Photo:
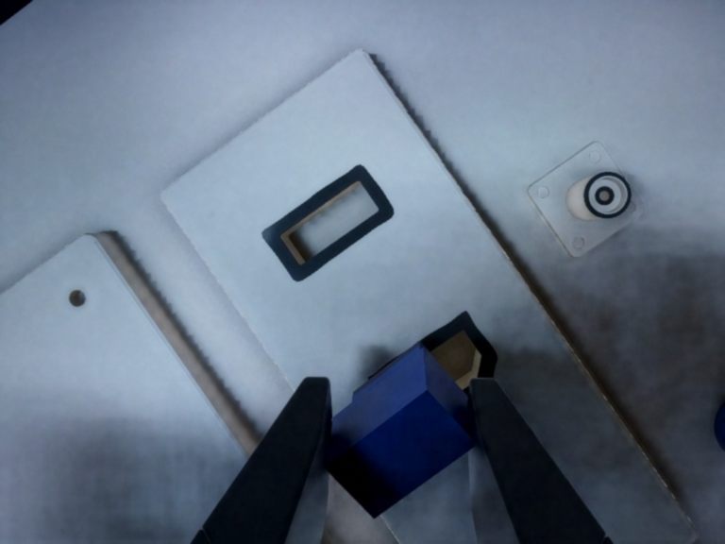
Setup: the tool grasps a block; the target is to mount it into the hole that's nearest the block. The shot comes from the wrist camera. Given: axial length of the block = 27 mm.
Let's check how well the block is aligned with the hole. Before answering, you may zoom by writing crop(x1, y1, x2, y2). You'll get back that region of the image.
crop(270, 210, 570, 510)
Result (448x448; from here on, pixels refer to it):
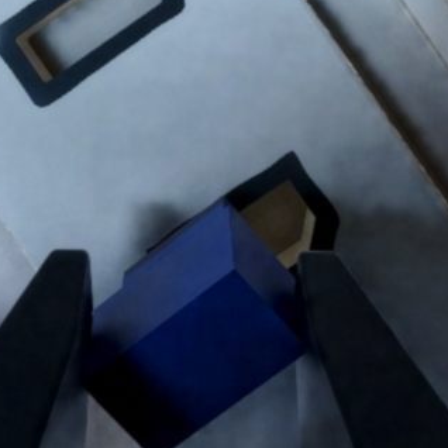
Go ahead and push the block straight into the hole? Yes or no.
No. Swing the block's rear end 14° up in the image, pivoting on its leading end. Move the block 7.7 mm right. Then push it straight in.
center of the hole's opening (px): [251, 249]
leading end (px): [192, 256]
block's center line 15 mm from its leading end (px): [193, 313]
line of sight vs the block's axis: 25°
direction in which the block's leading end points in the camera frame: [0.05, -0.28, 0.96]
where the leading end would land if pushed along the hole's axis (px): [193, 249]
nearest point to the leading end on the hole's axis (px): [253, 255]
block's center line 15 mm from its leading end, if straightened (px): [191, 283]
